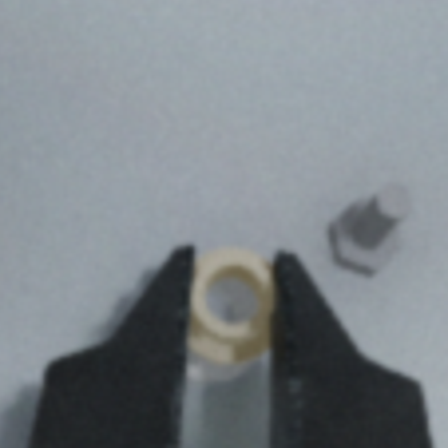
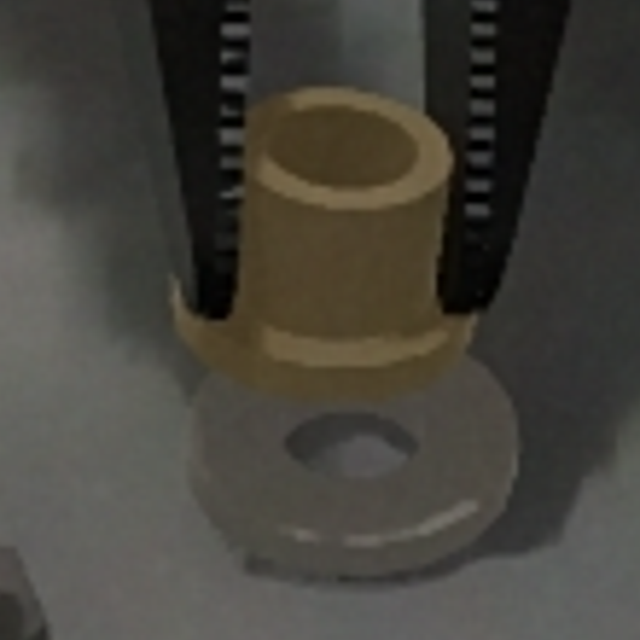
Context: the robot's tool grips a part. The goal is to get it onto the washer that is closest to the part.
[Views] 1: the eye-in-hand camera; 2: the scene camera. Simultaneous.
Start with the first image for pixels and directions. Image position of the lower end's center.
(230, 306)
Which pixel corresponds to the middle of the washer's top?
(211, 316)
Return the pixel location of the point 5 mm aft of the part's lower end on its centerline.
(232, 299)
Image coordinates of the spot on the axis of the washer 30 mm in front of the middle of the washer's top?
(242, 255)
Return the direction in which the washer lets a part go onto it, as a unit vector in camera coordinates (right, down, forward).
[-0.16, 0.42, 0.89]
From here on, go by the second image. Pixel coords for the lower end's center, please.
(322, 313)
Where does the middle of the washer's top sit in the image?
(352, 428)
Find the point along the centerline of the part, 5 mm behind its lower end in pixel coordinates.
(332, 222)
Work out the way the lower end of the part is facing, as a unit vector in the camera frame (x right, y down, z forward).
[-0.22, 0.75, 0.62]
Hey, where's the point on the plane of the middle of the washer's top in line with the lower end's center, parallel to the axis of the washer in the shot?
(319, 426)
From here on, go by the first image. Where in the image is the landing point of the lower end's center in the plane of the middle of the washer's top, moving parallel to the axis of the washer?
(223, 318)
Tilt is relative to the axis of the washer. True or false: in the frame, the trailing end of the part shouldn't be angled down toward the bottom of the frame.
True
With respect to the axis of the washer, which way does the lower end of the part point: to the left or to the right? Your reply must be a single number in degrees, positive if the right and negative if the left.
4
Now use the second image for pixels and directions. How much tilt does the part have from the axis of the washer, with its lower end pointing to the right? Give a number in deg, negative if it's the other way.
-4
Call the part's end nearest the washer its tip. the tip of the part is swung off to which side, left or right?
left
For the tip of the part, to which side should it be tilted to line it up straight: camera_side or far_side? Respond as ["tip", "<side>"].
["tip", "far_side"]
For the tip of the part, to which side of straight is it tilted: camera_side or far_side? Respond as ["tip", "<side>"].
["tip", "camera_side"]
